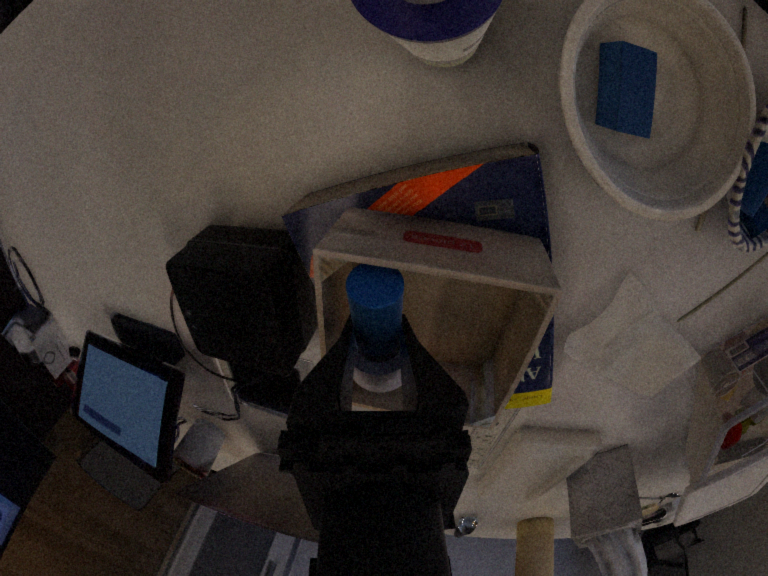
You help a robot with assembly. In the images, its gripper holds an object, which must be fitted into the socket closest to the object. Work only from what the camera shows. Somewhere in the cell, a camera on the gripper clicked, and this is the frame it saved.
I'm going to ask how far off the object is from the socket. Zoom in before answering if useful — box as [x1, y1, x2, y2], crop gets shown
[320, 220, 460, 360]
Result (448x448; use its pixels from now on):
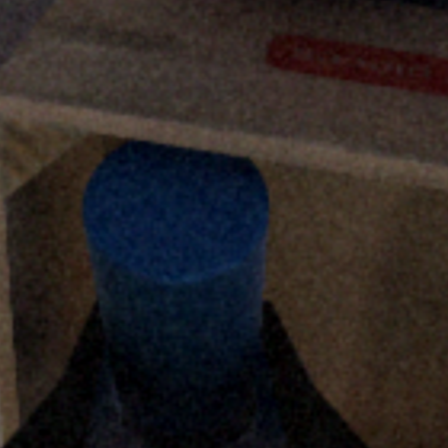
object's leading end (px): (185, 370)
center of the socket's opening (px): (188, 386)
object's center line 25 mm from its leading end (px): (181, 310)
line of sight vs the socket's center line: 26.7 degrees
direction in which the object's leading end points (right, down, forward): [0.01, 0.56, 0.83]
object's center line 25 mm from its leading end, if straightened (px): (180, 307)
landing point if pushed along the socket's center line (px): (186, 379)

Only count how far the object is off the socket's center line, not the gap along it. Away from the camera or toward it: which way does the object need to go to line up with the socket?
toward

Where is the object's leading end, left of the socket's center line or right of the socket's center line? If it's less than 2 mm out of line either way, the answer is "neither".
neither

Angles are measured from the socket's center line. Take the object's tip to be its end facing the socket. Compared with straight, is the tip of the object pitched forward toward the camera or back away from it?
The tip is pitched back away from the camera.

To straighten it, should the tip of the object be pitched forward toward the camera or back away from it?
The tip should be pitched forward toward the camera.
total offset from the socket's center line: 1.6 mm
